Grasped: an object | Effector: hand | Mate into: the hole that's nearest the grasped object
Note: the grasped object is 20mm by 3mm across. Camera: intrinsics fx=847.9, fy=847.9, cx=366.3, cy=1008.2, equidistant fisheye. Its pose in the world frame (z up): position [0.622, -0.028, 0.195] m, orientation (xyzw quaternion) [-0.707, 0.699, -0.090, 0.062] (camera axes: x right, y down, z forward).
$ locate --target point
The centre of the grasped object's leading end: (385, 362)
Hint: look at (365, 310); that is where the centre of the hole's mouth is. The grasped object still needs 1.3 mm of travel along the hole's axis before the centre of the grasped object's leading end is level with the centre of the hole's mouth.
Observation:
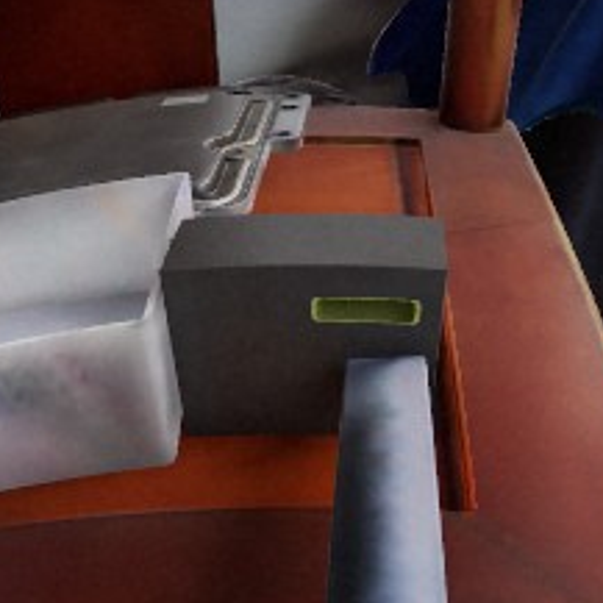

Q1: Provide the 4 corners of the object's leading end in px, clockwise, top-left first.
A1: (345, 359), (425, 356), (425, 366), (346, 369)
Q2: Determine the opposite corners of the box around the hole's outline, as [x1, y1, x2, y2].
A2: [316, 298, 416, 323]
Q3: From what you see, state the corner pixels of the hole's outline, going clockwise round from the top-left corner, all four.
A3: (316, 298), (416, 301), (414, 323), (316, 320)
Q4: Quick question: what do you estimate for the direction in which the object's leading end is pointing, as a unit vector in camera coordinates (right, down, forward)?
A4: [0.02, -0.92, 0.40]
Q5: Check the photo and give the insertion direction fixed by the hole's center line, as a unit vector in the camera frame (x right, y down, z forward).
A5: [0.02, -0.98, 0.21]
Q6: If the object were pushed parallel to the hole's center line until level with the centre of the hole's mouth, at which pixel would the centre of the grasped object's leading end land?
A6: (385, 360)
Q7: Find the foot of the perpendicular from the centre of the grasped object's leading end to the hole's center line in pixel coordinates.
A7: (365, 312)
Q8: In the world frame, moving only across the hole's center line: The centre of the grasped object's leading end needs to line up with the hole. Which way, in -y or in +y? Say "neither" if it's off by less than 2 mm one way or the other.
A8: +y
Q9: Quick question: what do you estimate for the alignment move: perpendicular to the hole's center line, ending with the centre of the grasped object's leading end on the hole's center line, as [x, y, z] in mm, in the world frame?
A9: [0.1, 5.7, 15.8]
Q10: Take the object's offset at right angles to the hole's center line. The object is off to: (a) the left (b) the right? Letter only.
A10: b
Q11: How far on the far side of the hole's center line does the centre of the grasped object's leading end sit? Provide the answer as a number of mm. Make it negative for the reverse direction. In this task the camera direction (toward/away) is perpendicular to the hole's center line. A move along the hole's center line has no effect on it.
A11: +15.9
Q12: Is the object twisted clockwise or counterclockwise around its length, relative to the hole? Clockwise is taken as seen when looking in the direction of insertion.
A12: Counterclockwise
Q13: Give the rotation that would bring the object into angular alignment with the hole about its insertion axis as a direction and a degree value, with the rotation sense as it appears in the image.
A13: clockwise 6 deg
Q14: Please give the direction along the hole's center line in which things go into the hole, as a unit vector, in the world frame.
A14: [1.00, -0.02, 0.00]
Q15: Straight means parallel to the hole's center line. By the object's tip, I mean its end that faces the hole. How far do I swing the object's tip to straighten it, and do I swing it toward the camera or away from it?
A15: 11°, toward the camera
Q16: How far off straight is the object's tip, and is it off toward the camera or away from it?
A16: 11°, away from the camera
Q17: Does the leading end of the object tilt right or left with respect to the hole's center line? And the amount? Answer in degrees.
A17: 0 deg
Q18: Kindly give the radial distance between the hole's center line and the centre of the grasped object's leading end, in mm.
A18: 16.8
